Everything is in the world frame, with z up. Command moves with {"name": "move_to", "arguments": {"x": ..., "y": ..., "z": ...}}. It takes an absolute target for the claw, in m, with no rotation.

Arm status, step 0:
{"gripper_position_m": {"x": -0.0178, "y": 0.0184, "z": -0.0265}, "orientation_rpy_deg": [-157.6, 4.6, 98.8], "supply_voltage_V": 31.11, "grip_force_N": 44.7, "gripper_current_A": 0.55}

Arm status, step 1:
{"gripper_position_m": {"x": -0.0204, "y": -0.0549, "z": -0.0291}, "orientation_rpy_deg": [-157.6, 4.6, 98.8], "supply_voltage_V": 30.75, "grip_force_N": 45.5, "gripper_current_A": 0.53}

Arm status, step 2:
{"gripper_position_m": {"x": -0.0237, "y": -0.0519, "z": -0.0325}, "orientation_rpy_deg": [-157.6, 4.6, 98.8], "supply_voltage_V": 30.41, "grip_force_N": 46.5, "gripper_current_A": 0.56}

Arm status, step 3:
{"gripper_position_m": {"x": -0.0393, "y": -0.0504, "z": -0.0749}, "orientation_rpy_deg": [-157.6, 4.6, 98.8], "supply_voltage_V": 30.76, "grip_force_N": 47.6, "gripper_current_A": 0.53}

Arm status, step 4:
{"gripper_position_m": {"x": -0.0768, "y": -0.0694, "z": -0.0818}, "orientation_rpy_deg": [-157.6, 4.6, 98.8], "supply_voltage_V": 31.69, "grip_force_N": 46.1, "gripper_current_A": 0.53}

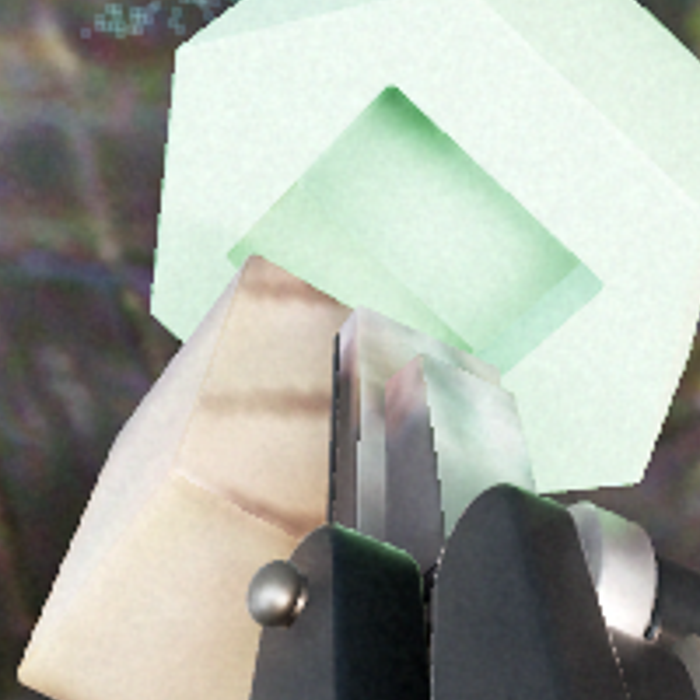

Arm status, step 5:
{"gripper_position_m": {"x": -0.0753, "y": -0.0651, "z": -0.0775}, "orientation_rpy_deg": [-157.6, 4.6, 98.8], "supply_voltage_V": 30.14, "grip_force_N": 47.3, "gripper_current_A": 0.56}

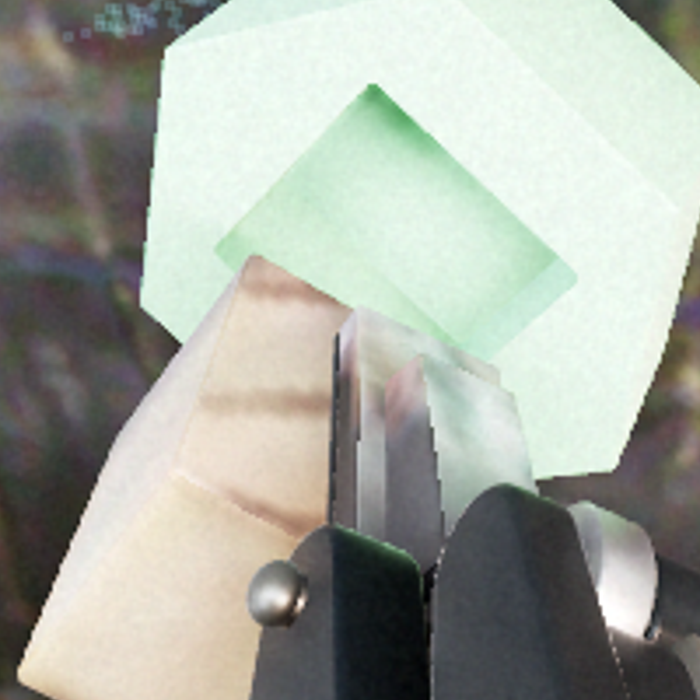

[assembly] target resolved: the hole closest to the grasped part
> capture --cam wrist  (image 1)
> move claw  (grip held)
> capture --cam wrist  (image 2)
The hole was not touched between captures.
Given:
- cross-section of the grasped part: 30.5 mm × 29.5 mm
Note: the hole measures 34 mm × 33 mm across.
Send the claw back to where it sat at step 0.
{"name": "move_to", "arguments": {"x": -0.0178, "y": 0.0184, "z": -0.0265}}

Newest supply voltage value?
30.14 V
